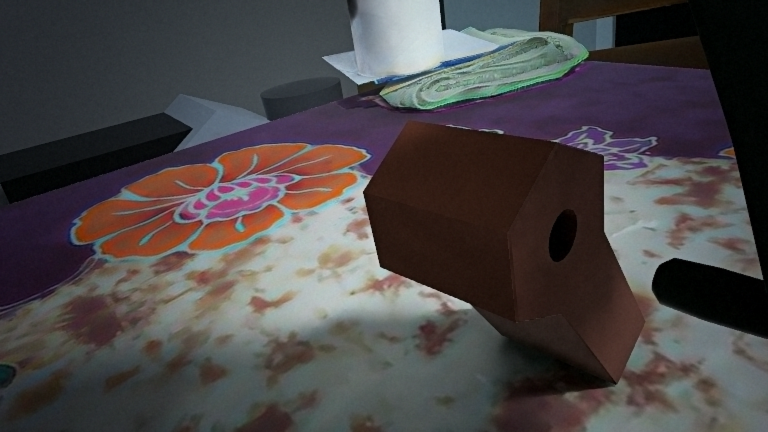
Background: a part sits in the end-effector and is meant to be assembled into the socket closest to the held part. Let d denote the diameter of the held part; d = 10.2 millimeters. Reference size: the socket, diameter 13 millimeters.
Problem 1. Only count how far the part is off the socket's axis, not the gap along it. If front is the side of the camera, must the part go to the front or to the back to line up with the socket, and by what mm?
To the back, 8.0 mm.
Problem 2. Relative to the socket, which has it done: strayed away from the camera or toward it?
toward
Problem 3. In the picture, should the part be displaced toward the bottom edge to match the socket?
No
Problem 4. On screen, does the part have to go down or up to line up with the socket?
Up
